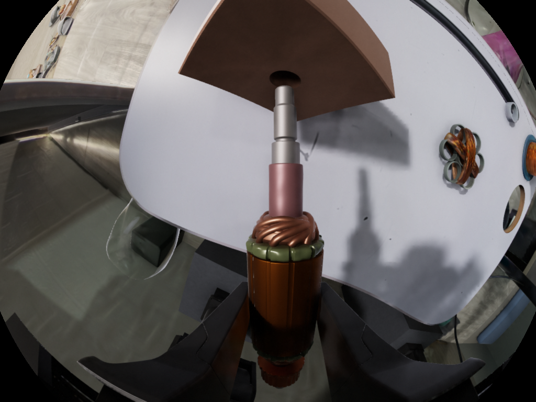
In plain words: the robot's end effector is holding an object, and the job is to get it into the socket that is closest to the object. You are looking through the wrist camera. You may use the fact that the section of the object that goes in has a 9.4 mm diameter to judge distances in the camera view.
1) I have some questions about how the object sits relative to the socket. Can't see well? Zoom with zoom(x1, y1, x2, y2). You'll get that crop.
zoom(210, 30, 360, 180)
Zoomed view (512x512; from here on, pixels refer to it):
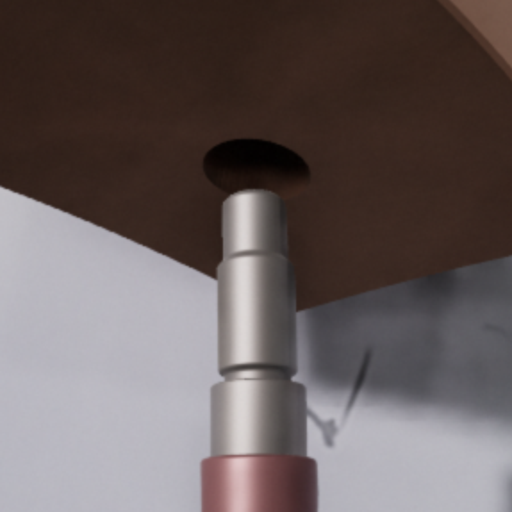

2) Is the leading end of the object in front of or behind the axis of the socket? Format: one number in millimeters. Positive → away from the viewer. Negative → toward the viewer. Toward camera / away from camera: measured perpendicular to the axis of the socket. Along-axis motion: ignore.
-4.7

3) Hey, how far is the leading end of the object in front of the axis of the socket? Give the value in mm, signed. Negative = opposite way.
4.7

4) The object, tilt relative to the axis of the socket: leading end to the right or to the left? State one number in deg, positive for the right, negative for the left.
-9.2

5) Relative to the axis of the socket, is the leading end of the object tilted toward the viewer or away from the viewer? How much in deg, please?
Toward, 6.9°
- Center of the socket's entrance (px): [256, 171]
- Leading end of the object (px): [254, 200]
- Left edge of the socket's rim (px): [202, 164]
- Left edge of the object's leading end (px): [222, 199]
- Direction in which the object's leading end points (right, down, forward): [0.00, -1.00, -0.10]
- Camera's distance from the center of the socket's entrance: 9.7 cm
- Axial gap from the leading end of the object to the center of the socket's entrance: 8.1 mm
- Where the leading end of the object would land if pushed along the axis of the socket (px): [261, 152]
